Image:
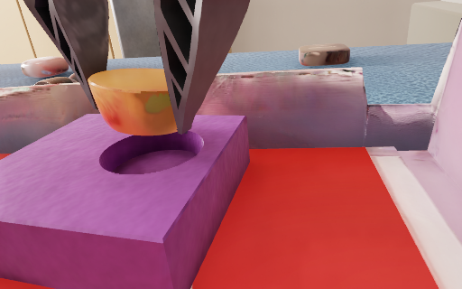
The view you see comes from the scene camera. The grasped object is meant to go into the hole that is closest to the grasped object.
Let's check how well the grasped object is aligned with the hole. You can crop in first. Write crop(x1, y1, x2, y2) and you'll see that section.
crop(70, 60, 240, 230)
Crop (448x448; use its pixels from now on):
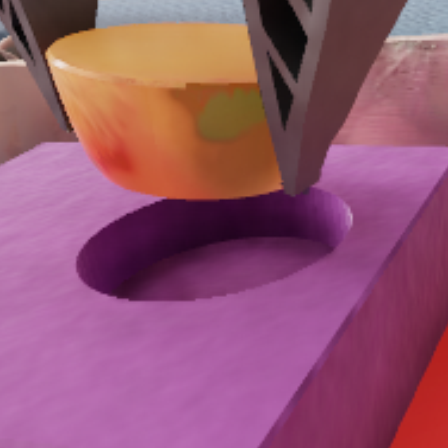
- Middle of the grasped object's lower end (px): [208, 163]
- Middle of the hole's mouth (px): [217, 233]
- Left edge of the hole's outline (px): [75, 261]
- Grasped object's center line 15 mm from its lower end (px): [205, 60]
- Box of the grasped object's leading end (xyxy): [93, 131, 316, 202]
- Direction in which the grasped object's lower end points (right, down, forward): [-0.07, 0.92, 0.38]
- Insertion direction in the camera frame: [0.09, 0.91, 0.42]
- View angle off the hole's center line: 67°
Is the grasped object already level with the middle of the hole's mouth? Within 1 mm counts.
No
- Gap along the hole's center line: 9.3 mm
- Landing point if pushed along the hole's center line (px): [220, 221]
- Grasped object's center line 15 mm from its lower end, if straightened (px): [186, 61]
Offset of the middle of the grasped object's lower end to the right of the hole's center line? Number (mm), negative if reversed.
0.7
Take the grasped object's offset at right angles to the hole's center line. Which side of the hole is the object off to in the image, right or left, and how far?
Right, 0.7 mm
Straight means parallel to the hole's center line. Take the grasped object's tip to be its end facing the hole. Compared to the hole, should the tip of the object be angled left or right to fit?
Right.
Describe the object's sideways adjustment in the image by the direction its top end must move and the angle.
Left, 9°
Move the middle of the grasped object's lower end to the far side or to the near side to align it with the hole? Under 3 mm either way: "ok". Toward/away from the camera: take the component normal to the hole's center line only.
Near side
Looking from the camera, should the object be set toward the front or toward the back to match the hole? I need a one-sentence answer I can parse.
It should be set toward the front.
